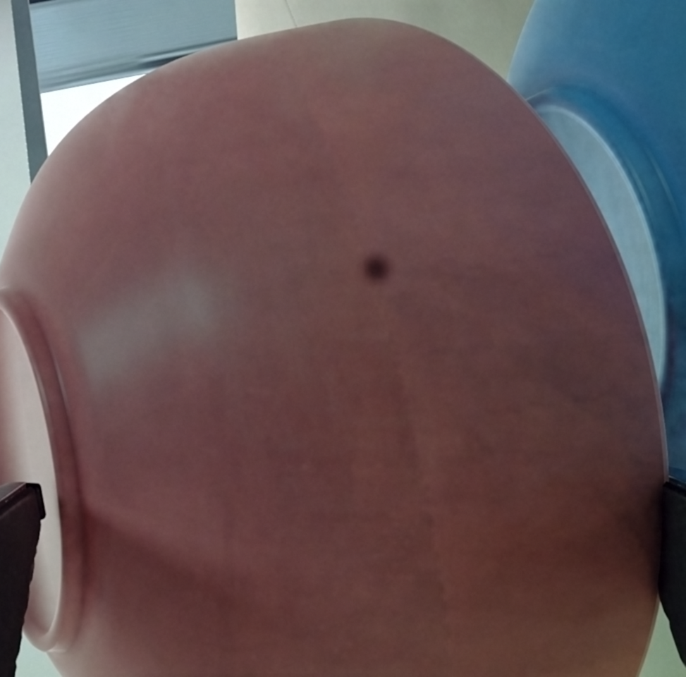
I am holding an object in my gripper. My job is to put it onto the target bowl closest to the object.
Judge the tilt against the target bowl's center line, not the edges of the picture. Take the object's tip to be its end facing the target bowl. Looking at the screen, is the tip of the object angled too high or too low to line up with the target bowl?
Too low
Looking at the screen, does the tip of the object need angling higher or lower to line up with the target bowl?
Higher
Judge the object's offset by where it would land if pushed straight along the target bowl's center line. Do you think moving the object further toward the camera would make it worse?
No
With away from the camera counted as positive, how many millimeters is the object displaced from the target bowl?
33.4 mm
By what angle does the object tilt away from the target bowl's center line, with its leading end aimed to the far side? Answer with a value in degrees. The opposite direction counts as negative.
24
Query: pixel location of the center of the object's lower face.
(331, 411)
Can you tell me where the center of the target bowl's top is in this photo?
(558, 281)
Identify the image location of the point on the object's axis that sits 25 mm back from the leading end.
(207, 433)
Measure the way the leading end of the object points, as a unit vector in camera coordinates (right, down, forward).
[0.88, -0.11, 0.47]
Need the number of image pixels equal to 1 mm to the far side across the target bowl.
3.2
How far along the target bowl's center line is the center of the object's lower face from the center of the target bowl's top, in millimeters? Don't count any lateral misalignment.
31.2 mm
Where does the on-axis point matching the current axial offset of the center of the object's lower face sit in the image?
(350, 325)
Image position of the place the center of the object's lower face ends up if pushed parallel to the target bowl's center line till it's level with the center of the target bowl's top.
(495, 374)
